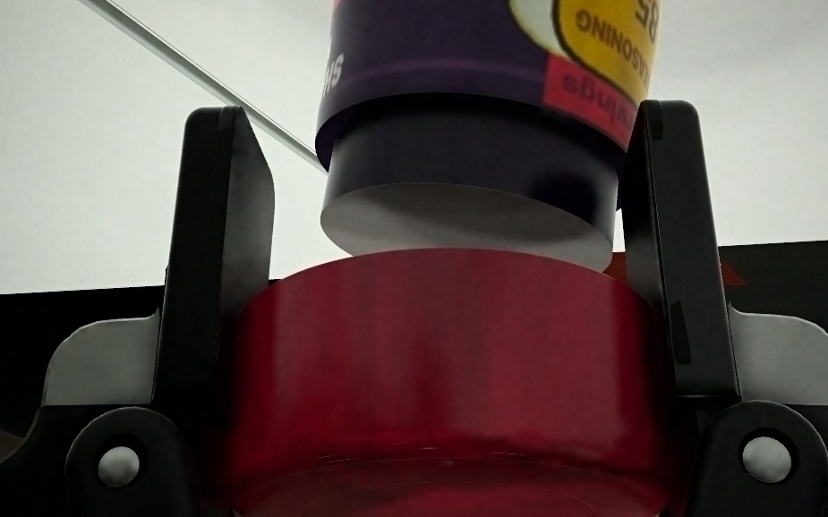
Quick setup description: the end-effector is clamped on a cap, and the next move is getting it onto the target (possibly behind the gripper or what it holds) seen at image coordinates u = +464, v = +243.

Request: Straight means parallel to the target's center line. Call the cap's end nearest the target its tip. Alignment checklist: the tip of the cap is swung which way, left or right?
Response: left
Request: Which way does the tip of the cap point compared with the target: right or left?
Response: Left
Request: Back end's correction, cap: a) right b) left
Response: b
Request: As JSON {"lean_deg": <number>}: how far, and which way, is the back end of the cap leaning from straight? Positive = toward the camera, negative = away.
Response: {"lean_deg": 7.4}
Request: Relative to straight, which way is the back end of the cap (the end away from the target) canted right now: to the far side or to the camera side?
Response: Camera side
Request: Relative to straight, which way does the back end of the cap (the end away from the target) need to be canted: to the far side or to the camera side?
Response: Far side
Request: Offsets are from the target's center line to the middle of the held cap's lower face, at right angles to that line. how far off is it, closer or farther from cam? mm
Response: closer, 17.4 mm
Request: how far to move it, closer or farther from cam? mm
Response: farther, 17.4 mm
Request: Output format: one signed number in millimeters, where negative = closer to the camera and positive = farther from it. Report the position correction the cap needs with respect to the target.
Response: 17.4
